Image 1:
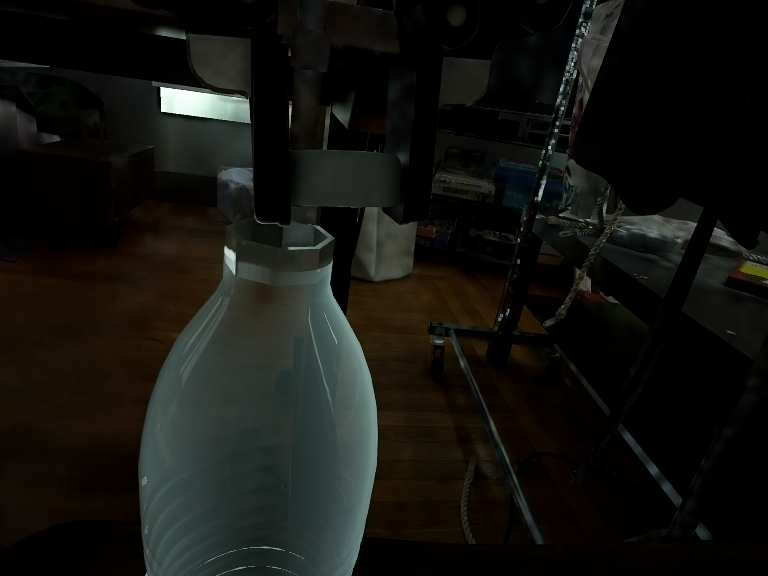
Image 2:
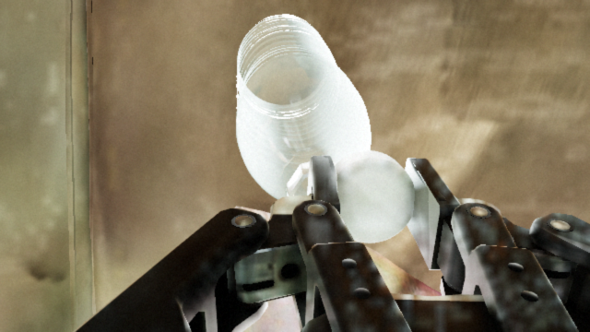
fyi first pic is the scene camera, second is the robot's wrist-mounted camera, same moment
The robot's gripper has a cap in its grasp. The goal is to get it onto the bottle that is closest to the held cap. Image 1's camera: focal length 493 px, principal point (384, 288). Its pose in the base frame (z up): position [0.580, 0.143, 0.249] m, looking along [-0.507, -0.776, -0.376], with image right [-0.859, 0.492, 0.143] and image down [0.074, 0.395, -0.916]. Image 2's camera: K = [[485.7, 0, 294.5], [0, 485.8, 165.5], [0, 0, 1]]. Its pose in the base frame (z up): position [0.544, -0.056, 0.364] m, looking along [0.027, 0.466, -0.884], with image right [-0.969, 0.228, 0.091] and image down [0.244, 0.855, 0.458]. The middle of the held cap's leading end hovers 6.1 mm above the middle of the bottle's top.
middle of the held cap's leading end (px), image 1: (339, 204)
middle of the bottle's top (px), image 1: (281, 232)
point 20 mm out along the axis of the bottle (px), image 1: (287, 143)
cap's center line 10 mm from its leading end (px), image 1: (339, 162)
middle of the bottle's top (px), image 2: (322, 198)
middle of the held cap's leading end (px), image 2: (365, 191)
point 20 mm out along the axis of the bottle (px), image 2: (331, 230)
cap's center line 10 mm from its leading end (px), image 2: (371, 201)
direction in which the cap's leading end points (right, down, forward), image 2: [-0.03, -0.26, 0.97]
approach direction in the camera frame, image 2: [-0.09, -0.46, 0.88]
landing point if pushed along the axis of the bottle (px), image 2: (362, 183)
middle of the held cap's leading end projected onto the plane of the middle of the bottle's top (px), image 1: (336, 228)
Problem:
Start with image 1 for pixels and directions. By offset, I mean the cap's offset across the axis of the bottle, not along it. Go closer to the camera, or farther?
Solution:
Closer.
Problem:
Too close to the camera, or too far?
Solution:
Too far.
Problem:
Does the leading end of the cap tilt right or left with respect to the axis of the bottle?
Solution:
right
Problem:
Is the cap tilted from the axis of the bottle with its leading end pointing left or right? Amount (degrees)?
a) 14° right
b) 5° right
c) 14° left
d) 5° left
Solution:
b
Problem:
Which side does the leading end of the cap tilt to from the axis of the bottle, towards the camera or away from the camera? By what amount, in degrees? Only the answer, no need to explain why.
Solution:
towards, 12°
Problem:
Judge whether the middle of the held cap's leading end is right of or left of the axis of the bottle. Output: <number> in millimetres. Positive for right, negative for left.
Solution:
13.0
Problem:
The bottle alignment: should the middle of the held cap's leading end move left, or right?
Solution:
left
